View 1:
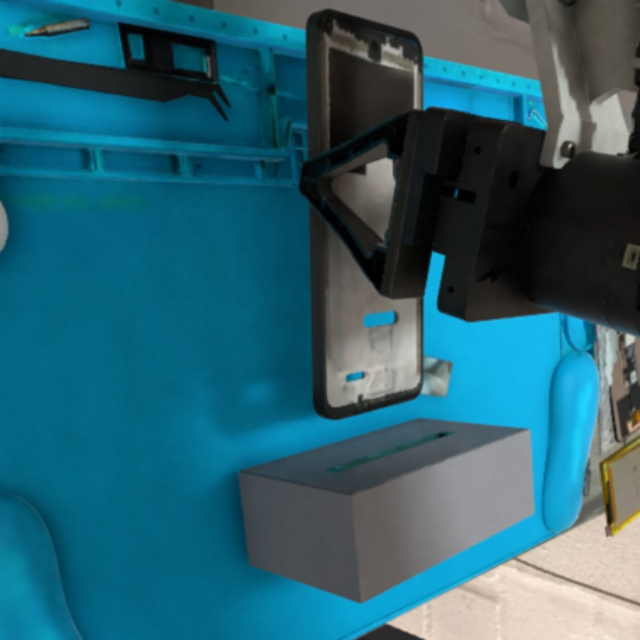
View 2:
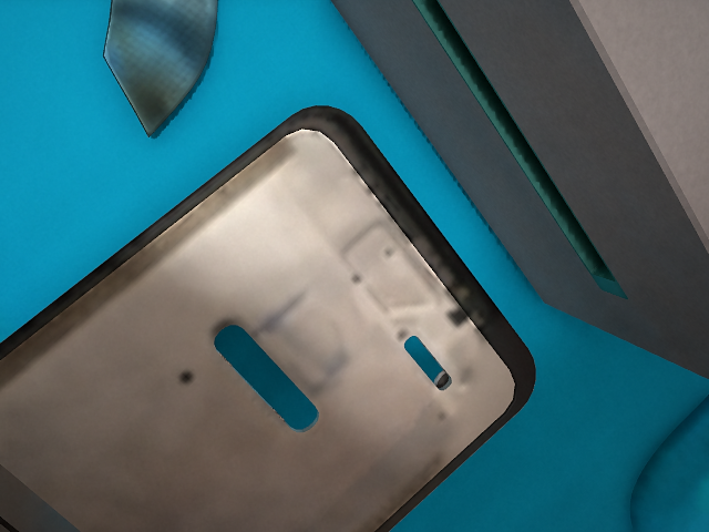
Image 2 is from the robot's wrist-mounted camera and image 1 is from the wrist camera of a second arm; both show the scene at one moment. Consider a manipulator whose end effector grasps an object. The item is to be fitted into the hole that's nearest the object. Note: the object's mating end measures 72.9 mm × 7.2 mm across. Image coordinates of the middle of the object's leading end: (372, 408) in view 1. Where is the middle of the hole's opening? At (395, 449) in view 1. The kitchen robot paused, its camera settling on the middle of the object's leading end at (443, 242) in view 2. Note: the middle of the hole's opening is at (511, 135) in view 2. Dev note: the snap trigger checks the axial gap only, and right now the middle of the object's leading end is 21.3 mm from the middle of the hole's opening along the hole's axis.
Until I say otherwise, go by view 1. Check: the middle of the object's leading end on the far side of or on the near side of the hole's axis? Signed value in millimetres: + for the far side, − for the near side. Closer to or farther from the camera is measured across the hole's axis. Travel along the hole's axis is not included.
-3
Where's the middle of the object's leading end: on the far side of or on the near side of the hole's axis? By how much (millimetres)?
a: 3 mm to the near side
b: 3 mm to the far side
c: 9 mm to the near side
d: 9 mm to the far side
a
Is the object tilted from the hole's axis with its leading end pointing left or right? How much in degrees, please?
left, 4 degrees
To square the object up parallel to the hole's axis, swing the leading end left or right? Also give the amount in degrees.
right, 4 degrees
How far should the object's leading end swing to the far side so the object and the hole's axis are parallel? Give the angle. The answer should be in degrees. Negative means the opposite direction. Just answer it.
-1
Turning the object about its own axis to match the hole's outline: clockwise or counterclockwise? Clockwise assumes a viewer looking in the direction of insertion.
clockwise
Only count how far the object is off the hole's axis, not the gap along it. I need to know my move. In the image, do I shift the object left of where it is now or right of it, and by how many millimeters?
Right of it, 9 mm
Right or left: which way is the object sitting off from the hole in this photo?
left
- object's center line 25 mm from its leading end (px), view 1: (371, 355)
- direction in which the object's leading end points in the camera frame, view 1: [0.01, 0.98, 0.19]
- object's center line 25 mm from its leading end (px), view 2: (346, 328)
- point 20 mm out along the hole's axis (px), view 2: (431, 206)
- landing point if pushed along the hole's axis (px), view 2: (524, 171)
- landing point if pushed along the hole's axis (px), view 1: (376, 453)
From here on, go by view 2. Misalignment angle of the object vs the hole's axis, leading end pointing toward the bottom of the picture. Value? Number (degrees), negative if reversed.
0
